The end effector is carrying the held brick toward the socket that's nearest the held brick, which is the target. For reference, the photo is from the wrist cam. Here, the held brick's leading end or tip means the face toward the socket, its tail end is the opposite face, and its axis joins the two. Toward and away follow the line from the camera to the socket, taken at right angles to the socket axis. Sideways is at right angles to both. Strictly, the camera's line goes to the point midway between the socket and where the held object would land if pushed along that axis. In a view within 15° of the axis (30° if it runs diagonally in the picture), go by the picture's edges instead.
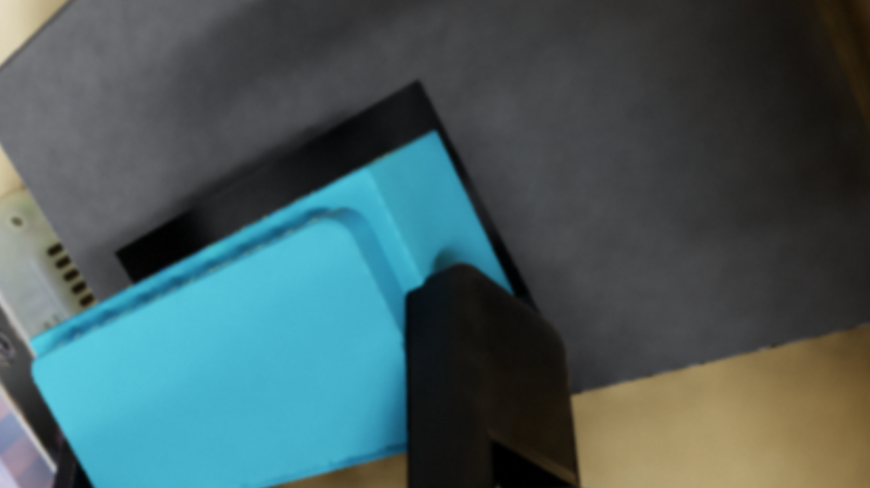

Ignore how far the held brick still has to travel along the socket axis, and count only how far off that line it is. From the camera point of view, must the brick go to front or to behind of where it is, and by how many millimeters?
To behind, 5.3 mm

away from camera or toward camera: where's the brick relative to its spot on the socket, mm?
toward camera, 5.3 mm

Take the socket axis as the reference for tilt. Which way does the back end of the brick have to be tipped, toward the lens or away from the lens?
Away from the lens

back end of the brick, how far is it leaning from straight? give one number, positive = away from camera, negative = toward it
-5°

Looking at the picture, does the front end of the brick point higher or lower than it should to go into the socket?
lower

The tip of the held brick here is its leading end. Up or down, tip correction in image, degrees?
Up 3°

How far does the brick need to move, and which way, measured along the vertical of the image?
4.8 mm toward the top
